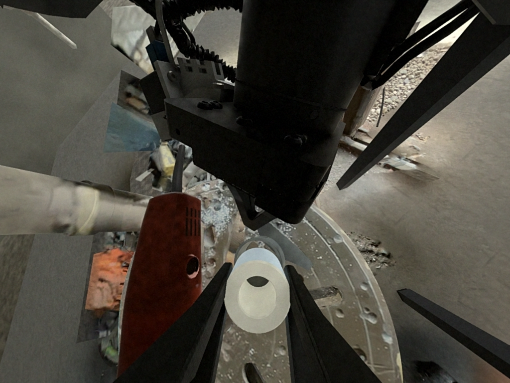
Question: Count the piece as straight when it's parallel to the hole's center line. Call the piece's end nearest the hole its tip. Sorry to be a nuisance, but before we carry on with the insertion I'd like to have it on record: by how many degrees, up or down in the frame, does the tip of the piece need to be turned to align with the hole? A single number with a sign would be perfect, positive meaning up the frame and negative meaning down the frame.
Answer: -5°

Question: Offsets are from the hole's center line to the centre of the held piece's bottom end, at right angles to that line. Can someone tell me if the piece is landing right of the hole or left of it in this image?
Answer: It's landing right of it.

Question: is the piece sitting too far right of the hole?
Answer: yes

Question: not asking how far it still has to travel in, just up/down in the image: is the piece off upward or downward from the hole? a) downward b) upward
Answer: a

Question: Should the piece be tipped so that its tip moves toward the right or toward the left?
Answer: Its tip should move toward the right.
